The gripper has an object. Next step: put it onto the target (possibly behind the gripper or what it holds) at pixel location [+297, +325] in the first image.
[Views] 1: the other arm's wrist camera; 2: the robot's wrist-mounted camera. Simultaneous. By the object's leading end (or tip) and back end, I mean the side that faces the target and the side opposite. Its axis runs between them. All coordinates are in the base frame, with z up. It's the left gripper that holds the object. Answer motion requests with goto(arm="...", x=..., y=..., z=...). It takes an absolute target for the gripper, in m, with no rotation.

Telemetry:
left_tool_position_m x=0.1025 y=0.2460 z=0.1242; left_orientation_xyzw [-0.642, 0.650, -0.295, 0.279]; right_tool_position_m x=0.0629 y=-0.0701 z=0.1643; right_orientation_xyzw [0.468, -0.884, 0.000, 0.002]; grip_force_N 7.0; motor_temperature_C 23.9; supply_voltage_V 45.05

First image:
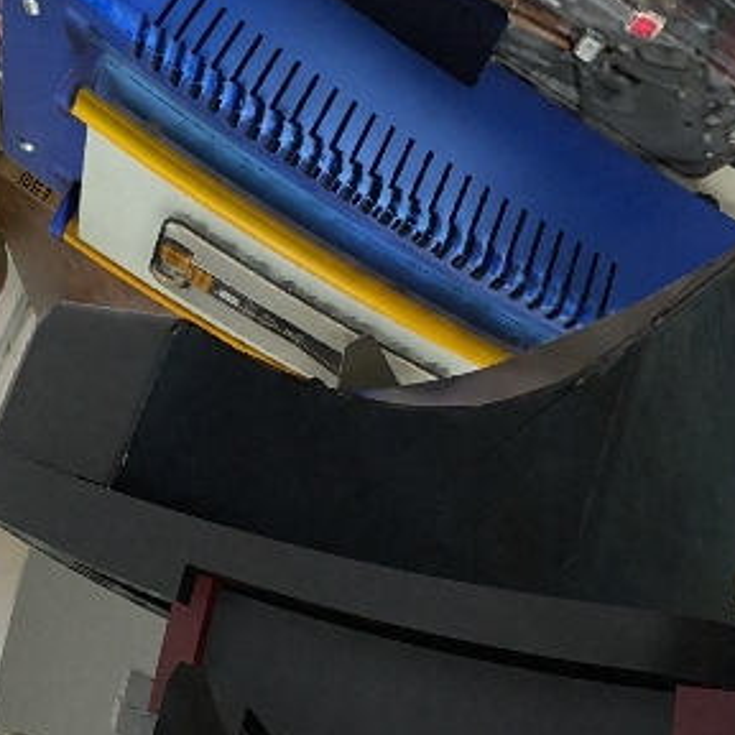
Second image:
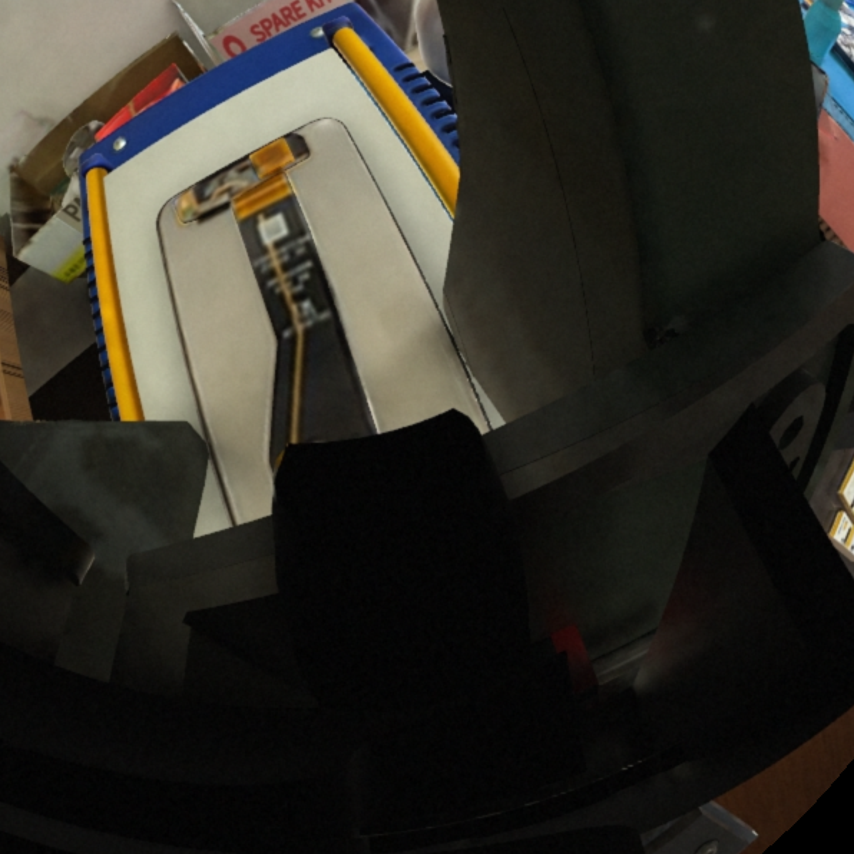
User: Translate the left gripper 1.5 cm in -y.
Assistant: goto(arm="left", x=0.1025, y=0.2310, z=0.1242)
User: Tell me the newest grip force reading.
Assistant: 7.0 N
